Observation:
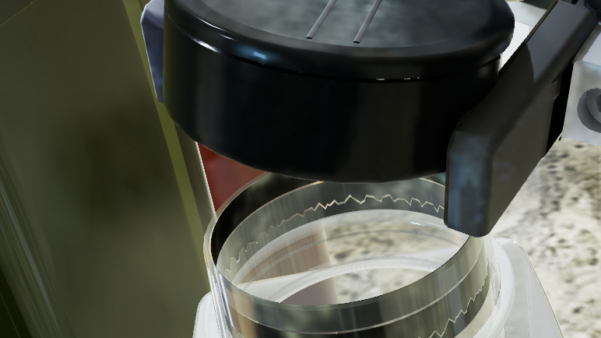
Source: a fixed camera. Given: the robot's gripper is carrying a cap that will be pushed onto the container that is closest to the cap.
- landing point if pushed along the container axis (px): (345, 192)
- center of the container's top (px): (342, 217)
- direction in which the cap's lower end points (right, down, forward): [-0.09, 0.83, 0.55]
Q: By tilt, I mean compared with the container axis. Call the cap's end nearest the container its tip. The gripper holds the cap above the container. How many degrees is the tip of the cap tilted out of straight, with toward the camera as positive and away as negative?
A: +2°
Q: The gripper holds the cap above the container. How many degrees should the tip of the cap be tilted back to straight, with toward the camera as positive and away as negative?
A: -2°
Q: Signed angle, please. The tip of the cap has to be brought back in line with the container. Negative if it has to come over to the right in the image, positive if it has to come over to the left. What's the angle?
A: -15°
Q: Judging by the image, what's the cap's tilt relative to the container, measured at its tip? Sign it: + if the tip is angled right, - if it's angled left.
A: -15°
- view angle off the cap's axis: 66°
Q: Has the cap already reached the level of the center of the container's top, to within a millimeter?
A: no
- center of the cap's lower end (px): (329, 105)
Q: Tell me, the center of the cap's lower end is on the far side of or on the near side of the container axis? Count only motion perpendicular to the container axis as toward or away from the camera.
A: far side
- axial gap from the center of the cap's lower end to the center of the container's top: 17.4 mm
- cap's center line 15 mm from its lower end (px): (338, 17)
